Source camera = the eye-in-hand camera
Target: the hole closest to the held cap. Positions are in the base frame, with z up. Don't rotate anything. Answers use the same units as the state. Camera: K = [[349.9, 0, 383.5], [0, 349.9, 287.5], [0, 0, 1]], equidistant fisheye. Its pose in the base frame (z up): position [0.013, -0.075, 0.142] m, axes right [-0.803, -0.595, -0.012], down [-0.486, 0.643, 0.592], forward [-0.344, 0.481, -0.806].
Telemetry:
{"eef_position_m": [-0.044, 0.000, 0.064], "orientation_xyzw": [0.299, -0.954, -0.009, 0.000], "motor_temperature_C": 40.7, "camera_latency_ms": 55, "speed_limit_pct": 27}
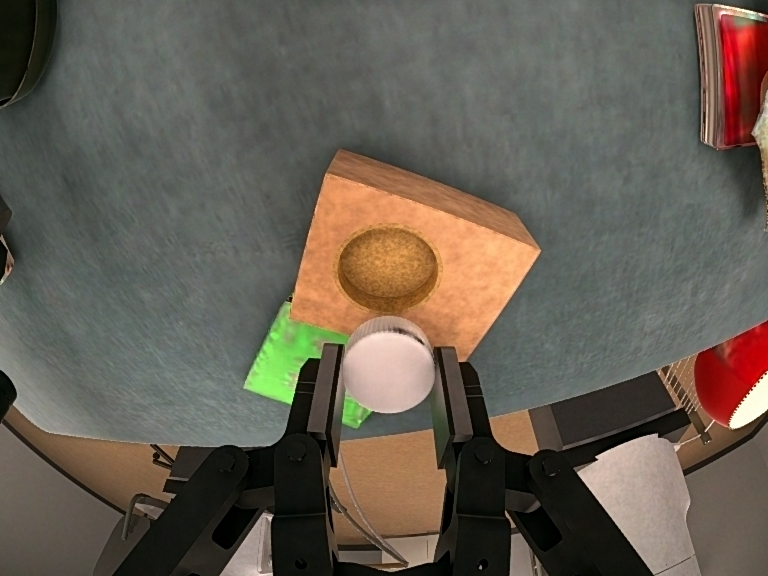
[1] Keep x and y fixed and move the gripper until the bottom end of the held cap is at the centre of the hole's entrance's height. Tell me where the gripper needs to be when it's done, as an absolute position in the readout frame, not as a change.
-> [-0.044, 0.000, 0.045]
